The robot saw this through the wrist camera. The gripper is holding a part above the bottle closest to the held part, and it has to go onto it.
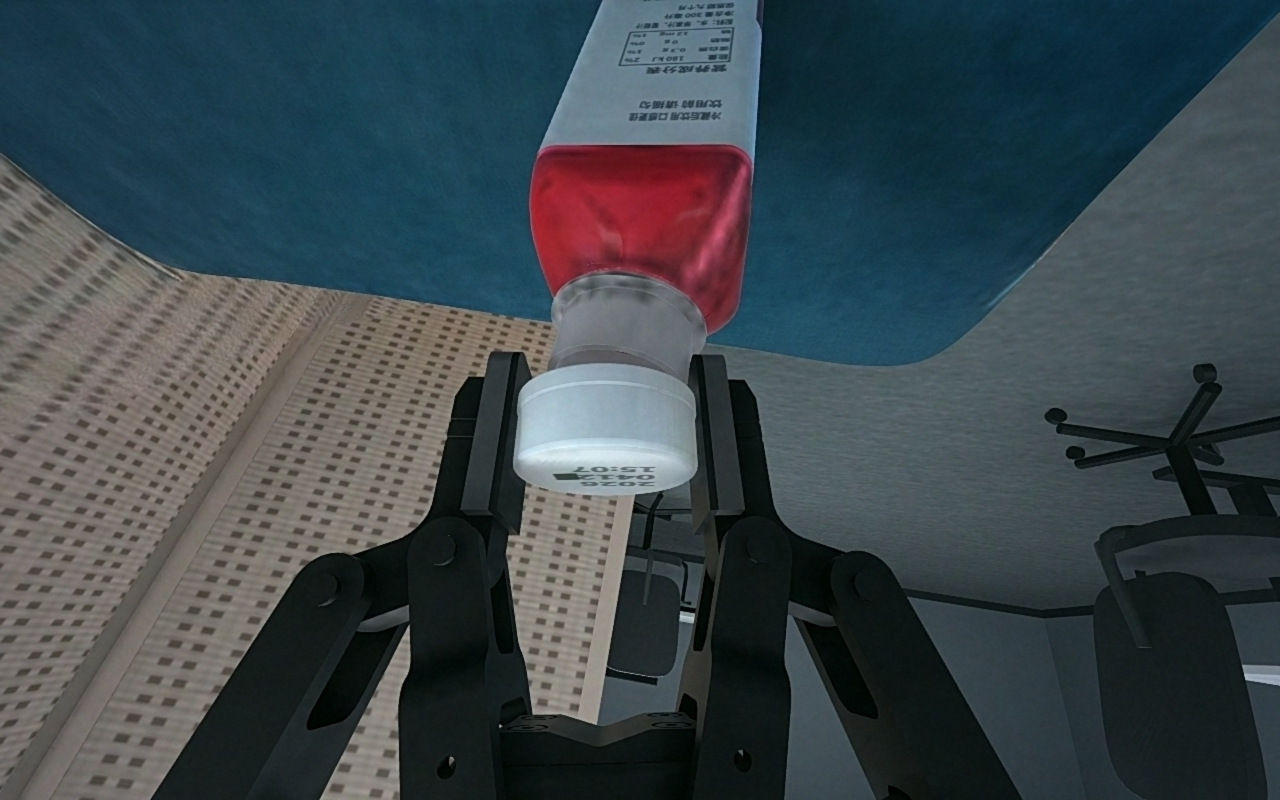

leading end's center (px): (607,404)
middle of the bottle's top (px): (616,386)
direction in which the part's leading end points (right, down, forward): [-0.01, -0.91, 0.42]
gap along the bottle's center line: 6.2 mm
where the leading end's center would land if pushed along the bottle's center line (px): (612,382)
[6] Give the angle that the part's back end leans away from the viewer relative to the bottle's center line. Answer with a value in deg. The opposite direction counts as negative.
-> 2
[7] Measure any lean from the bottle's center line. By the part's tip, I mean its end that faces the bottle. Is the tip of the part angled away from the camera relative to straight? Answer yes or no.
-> no
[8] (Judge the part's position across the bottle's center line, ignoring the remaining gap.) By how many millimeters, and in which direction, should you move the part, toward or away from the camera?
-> 1.6 mm away from the camera
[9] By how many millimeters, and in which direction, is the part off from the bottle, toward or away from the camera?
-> 1.6 mm toward the camera
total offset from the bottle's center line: 1.9 mm
